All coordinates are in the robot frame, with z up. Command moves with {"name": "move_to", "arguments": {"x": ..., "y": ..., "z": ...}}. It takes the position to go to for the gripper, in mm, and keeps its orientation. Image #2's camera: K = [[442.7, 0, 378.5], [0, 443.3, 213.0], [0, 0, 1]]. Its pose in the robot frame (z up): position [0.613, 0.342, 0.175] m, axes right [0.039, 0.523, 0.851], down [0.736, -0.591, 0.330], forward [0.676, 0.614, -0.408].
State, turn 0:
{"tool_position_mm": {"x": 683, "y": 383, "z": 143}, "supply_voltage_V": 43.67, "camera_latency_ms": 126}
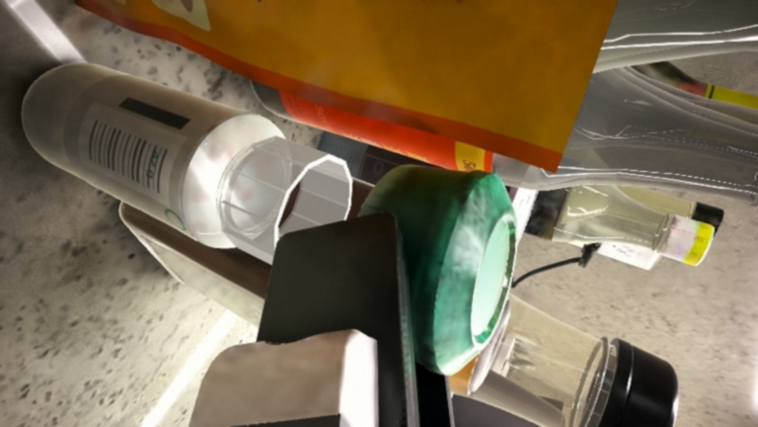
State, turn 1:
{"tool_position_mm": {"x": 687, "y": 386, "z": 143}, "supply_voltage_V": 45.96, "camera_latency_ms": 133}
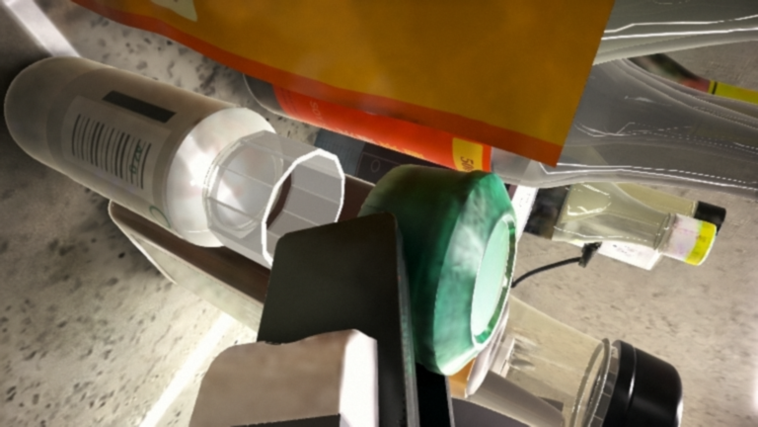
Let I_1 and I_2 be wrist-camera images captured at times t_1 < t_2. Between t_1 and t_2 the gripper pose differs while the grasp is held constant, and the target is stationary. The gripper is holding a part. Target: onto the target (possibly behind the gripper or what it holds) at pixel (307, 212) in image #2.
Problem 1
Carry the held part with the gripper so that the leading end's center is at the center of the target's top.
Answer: {"name": "move_to", "arguments": {"x": 692, "y": 391, "z": 115}}

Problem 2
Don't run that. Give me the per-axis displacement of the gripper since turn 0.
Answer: {"x": 4, "y": 3, "z": 0}
